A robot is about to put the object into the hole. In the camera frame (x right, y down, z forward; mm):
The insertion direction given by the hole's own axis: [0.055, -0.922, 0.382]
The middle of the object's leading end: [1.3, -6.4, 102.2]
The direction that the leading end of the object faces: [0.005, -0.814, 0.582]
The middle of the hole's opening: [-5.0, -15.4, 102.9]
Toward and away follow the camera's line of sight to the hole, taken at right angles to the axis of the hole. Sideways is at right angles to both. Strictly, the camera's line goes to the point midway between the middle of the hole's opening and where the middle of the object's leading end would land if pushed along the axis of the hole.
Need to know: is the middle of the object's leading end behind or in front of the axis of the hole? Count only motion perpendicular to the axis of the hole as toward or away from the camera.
Behind

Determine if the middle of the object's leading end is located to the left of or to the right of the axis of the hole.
Right

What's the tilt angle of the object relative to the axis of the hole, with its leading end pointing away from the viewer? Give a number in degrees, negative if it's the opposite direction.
13

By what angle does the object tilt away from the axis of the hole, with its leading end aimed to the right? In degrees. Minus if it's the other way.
-2
